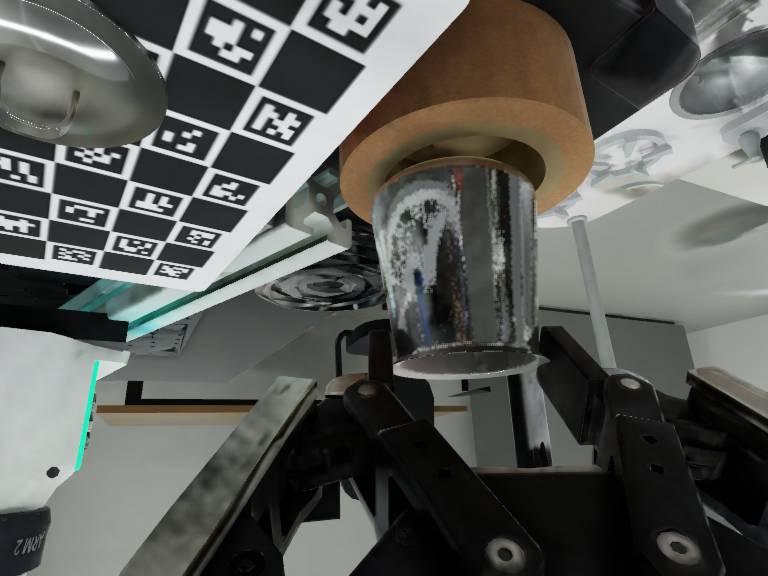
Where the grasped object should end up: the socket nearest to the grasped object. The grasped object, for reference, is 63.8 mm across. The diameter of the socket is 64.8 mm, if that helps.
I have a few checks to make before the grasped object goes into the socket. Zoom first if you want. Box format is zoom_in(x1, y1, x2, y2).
zoom_in(290, 60, 640, 410)
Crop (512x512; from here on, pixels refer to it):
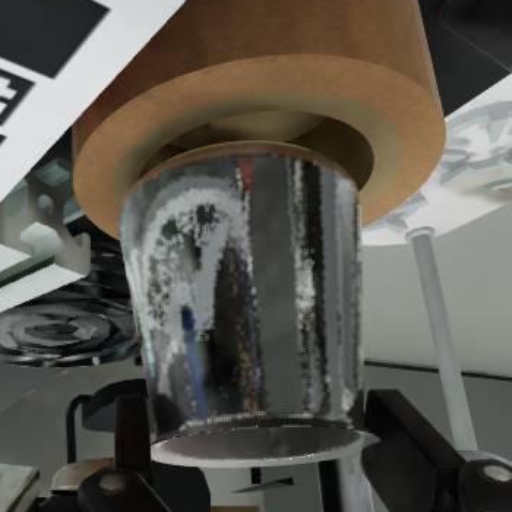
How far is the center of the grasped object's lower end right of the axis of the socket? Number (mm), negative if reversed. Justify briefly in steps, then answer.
Leading end at x=235, y=200, socket at x=253, y=183
Gap along the axis ≈ 6.9 mm
Pushed straight in, it lands at x=232, y=178
Its miss has a component of 19.6 px left
Scale that way ≈ 3.67 px/mm
Offset = 19.6 / 3.67 = 5.3 mm
Final answer: -5.3
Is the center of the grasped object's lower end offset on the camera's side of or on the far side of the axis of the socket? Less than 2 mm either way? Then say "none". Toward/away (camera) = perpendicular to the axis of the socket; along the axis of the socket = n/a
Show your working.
Leading end at x=235, y=200, socket at x=253, y=183
Gap along the axis ≈ 6.9 mm
Pushed straight in, it lands at x=232, y=178
Its miss has a component of 8.7 px towards the camera
Scale that way ≈ 1.9 px/mm
Offset = 8.7 / 1.9 = 4.6 mm
Final answer: camera's side
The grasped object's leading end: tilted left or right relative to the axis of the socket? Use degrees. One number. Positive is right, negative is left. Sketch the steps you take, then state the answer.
Leading end at x=235, y=200
50 mm back along its center line: x=248, y=377
If it were straight, that would be at x=252, y=378
The difference has a component of 4.5 px left
At about 4.1 px/mm, that's 4.5 / 4.1 = 1.1 mm
Its back end leans asin(1.1 / 50) = 1° that way, so its leading end points right
Final answer: 1
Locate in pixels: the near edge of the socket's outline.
x=247, y=112
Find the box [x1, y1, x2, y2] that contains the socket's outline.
[137, 110, 374, 237]
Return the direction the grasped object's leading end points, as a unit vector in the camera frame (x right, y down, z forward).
[-0.02, -0.94, 0.34]
